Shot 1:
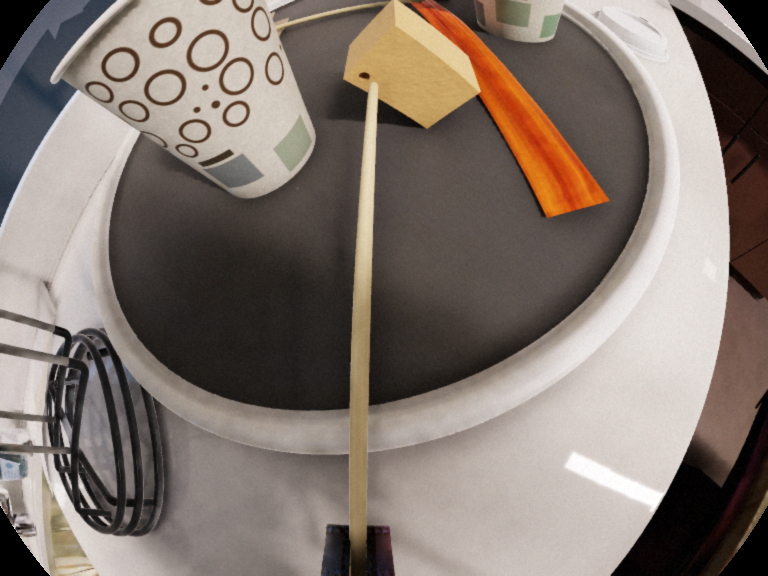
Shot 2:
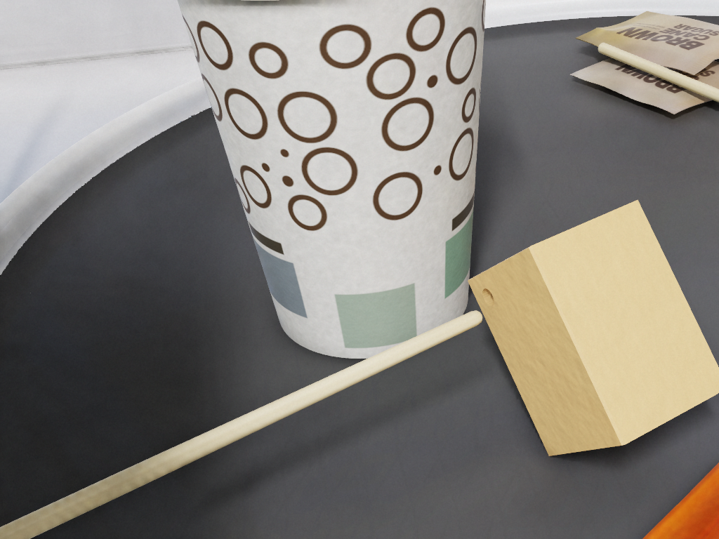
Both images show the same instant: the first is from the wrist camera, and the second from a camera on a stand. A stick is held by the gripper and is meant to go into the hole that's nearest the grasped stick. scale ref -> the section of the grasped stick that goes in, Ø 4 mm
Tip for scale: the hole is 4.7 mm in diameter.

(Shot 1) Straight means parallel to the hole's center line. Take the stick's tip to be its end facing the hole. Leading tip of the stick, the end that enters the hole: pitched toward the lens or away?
Toward the lens
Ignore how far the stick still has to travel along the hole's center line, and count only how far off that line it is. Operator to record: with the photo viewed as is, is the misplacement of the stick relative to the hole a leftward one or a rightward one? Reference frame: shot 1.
Rightward
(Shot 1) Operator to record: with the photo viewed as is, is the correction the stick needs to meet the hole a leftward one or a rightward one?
Leftward
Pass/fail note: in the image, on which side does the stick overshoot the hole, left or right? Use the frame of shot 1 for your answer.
Right
